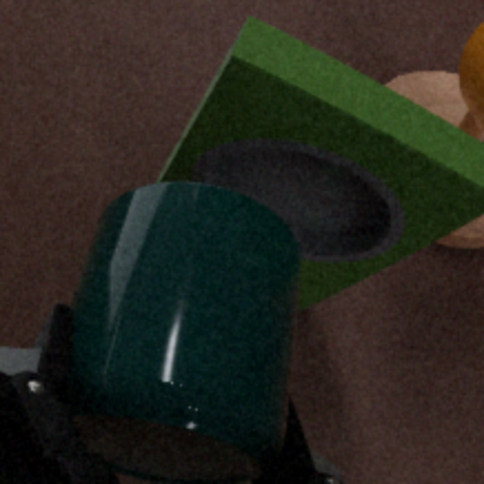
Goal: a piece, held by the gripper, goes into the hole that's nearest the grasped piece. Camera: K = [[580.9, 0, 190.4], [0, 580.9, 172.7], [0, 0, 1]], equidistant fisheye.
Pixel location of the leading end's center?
(197, 254)
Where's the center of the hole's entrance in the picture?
(295, 209)
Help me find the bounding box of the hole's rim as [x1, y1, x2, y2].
[204, 148, 390, 256]
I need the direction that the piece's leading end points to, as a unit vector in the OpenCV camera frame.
[0.17, -0.69, 0.70]
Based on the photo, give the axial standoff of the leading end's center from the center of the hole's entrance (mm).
37.5 mm
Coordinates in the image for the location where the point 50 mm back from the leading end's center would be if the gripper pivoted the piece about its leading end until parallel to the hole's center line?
(146, 388)
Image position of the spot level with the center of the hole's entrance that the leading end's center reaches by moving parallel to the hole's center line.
(229, 167)
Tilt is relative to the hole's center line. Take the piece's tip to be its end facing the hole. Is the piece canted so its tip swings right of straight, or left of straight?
Left
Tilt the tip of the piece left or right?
Right
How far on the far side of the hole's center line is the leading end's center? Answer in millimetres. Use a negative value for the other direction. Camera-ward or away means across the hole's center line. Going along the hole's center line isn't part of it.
-14.1
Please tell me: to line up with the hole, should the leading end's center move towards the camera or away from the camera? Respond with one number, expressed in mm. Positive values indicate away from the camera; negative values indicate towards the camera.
14.1
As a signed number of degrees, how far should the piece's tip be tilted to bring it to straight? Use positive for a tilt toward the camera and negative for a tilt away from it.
+14.1°
